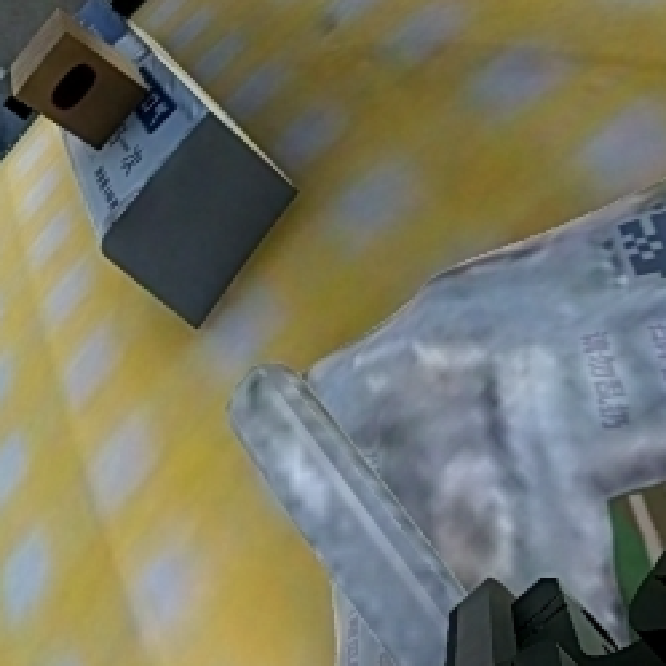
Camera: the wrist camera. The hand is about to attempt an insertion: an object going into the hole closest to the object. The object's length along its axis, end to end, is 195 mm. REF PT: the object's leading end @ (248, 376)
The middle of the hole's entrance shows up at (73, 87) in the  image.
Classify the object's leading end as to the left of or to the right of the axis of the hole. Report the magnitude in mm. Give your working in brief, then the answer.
Leading end at (248, 376), hole at (73, 87)
Gap along the axis ≈ 172.0 mm
Pushed straight in, it lands at (104, 74)
Its miss has a component of 33.9 px to the right
Scale that way ≈ 3.14 px/mm
Offset = 33.9 / 3.14 = 10.8 mm
Final answer: Right, 10.8 mm
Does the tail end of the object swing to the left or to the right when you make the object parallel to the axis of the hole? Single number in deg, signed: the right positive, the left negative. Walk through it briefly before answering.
Leading end at (248, 376)
50 mm back along its center line: (414, 619)
If it were straight, that would be at (364, 609)
The difference has a component of 45.5 px to the right
At about 7.46 px/mm, that's 45.5 / 7.46 = 6.1 mm
Its tail end leans asin(6.1 / 50) = 7° that way, so its leading end points to the left
Final answer: -7
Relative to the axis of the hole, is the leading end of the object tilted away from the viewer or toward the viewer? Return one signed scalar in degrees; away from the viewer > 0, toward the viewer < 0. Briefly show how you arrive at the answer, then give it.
If it were straight, the object would be seen about 41° from end-on
It's seen about 54° from end-on
Its tail end leans 54 - 41 = 13° away from the viewer, so its leading end points toward the viewer
Final answer: -13
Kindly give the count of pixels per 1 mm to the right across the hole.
3.1
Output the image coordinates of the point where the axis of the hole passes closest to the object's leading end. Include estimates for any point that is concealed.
(187, 402)
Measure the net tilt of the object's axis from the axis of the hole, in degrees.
14 degrees
